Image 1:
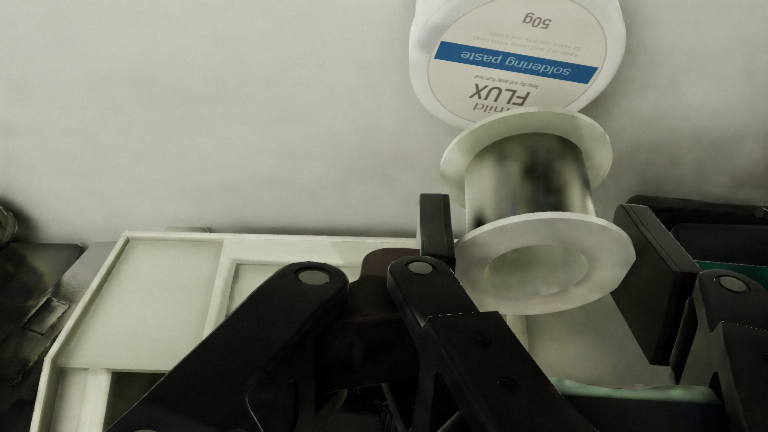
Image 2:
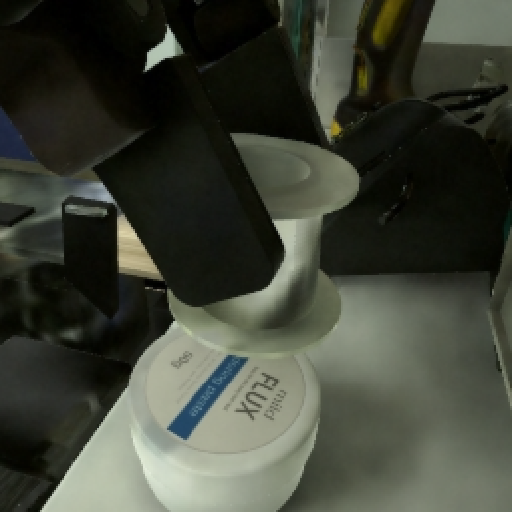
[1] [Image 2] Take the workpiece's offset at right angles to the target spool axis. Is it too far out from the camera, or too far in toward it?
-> Too far in toward the camera, 1.3 mm.

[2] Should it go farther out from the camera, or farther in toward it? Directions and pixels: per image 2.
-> Farther out from the camera, 1.3 mm.

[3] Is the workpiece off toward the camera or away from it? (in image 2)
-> toward

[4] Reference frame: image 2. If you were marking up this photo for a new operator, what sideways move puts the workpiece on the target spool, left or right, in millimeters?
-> Left, 7.7 mm

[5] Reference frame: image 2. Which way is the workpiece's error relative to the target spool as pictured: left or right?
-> Right
